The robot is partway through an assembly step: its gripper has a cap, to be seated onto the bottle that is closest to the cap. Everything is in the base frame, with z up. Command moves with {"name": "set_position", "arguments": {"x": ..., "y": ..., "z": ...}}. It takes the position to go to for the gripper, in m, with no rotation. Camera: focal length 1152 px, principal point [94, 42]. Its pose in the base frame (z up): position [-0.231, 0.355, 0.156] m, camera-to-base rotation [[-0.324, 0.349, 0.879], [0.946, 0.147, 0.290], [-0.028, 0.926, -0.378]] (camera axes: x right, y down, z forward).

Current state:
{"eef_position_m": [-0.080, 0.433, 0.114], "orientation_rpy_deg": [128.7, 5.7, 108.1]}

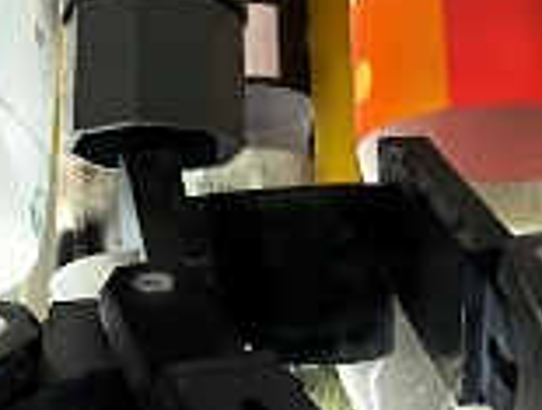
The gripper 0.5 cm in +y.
{"name": "set_position", "arguments": {"x": -0.080, "y": 0.438, "z": 0.114}}
